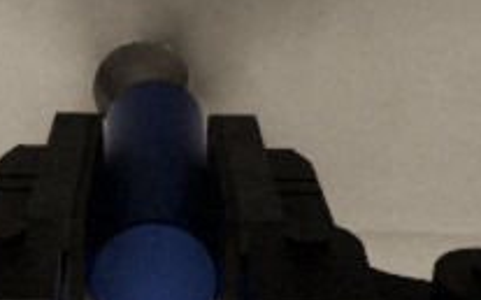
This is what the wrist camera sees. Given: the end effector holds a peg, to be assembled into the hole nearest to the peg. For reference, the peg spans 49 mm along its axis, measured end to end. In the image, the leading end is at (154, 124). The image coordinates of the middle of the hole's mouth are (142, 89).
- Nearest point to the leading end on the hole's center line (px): (142, 100)
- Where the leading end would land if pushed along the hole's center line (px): (155, 112)
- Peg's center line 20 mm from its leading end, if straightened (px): (154, 162)
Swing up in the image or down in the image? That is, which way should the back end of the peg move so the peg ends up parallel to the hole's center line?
Up
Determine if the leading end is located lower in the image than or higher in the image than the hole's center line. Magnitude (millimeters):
4.0 mm lower
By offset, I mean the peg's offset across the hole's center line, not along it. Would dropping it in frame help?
No
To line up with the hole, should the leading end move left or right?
Left
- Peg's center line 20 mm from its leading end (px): (154, 177)
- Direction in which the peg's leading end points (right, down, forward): [0.01, -0.26, 0.97]
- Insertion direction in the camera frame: [0.01, -0.14, 0.99]
